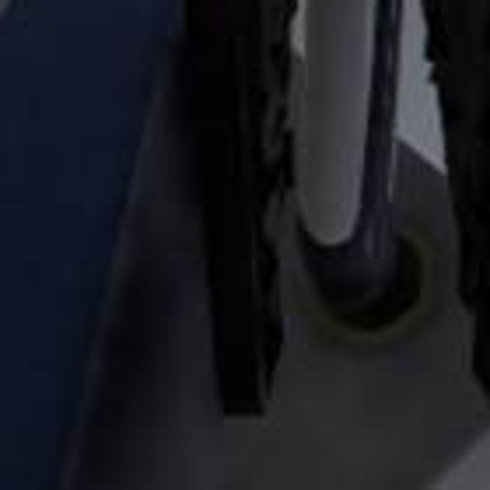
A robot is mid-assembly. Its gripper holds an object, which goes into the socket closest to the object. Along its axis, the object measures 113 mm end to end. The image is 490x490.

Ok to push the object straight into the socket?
No. Tilt the object's back end 15.2 deg left, pivoting on its leading end. Shift the object 2.3 mm right and 1.9 mm to the far side. Then push it straight in.
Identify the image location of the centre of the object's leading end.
(345, 278)
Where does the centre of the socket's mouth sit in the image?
(368, 277)
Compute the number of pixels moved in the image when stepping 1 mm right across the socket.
9.3
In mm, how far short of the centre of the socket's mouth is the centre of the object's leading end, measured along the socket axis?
3.7 mm
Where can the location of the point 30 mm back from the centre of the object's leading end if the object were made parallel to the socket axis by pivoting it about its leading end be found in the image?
(264, 68)
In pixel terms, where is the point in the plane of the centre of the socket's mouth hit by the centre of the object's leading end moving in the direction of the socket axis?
(354, 300)
